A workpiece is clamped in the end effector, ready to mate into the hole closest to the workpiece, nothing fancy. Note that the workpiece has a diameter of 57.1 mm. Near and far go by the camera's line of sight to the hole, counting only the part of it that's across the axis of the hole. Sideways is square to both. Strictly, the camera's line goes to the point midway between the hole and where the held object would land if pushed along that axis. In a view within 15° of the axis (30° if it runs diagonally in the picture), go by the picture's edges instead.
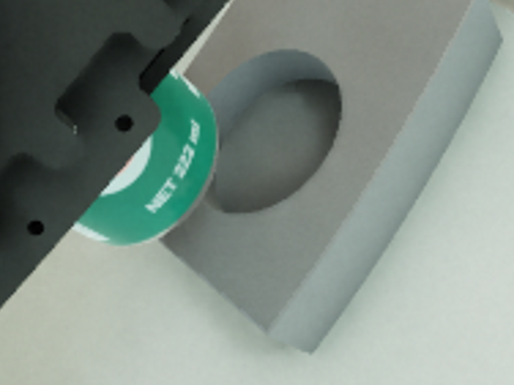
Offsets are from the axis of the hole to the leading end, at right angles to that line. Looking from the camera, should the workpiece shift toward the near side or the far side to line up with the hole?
Near side

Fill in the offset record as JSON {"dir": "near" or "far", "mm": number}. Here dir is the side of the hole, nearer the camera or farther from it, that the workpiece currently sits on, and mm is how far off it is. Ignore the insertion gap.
{"dir": "far", "mm": 7}

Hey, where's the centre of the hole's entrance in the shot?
[257, 127]

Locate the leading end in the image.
[157, 171]

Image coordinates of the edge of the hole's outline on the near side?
[319, 168]

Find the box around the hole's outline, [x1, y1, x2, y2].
[184, 49, 341, 213]

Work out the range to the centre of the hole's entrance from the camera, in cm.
20.3 cm

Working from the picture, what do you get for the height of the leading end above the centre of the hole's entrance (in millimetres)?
17

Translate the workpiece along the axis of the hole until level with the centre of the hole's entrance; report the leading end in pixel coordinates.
[188, 192]

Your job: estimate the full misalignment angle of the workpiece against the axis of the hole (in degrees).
0.8
